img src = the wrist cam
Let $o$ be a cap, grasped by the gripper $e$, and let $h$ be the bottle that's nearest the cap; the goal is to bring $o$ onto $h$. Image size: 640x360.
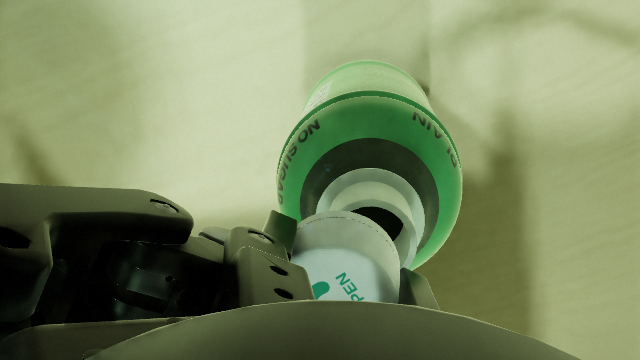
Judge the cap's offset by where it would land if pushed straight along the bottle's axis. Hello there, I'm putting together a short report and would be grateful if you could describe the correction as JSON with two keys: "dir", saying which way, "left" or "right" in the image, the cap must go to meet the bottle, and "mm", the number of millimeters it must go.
{"dir": "right", "mm": 8.1}
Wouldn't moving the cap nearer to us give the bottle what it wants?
Yes
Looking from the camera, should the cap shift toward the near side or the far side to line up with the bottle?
Near side
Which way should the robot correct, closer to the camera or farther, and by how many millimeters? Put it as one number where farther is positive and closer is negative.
-1.5 mm
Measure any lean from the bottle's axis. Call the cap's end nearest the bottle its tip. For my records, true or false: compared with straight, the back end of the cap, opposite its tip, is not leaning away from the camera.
False
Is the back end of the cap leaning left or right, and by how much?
Left, 2.3°
